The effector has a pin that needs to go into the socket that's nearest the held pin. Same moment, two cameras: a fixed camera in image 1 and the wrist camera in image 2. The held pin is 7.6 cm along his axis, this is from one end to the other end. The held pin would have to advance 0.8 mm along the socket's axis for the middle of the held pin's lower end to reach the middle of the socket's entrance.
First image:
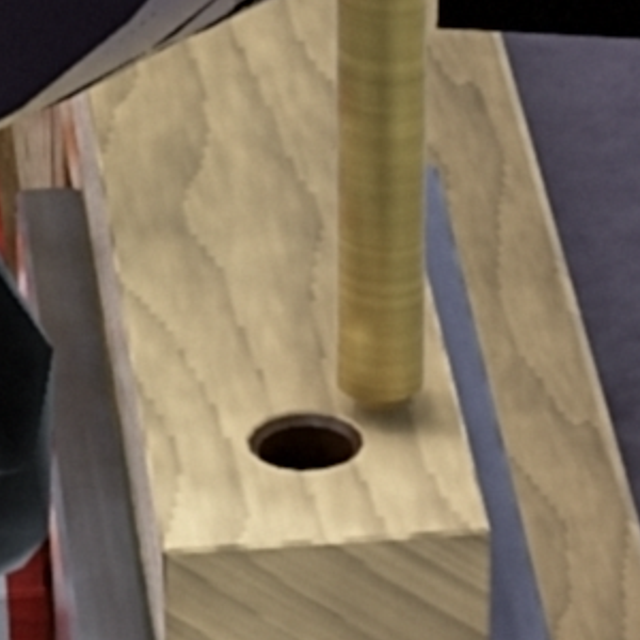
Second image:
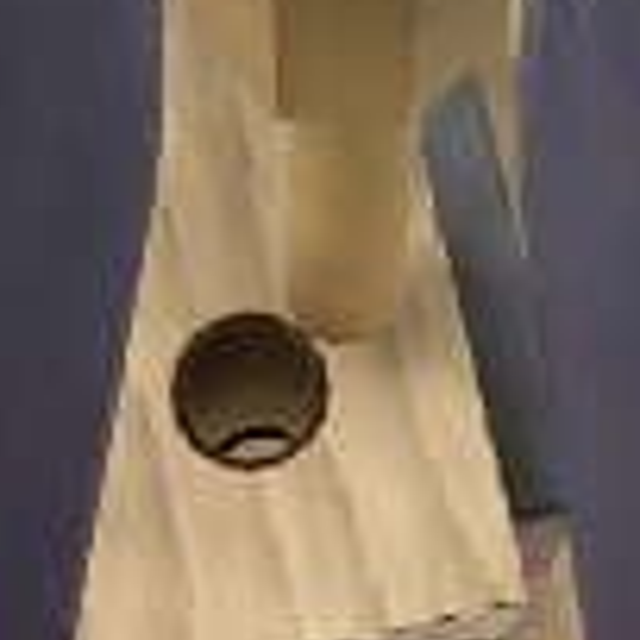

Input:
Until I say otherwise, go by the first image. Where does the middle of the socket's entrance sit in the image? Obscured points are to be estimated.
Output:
[305, 440]

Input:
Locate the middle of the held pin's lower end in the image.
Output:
[379, 399]

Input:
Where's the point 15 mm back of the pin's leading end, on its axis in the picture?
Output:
[380, 201]

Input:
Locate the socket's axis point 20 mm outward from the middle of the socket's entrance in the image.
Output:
[301, 181]

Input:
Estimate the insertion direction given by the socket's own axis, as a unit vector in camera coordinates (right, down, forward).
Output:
[0.05, 0.85, 0.52]

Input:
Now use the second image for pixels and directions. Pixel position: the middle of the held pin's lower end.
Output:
[342, 293]

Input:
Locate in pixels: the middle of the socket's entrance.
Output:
[250, 389]

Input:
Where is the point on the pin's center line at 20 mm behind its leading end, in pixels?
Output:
[345, 168]

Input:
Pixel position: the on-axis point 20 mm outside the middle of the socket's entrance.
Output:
[237, 303]

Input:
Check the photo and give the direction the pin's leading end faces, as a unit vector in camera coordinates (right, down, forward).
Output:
[-0.05, 0.40, 0.92]

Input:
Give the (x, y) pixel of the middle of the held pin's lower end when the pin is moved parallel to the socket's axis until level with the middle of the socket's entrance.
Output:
[342, 296]

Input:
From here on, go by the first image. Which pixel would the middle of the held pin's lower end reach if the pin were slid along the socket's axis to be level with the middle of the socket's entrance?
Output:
[379, 409]

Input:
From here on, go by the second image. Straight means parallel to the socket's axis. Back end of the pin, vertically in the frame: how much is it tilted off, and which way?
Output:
3°, up

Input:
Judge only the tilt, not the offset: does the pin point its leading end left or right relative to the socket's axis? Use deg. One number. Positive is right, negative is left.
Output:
0

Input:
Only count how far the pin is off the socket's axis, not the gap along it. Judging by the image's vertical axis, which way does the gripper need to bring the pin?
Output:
Down

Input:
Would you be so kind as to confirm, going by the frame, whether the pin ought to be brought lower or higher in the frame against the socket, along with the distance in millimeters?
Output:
Lower, 4.6 mm

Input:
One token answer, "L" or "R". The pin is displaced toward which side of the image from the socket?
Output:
R
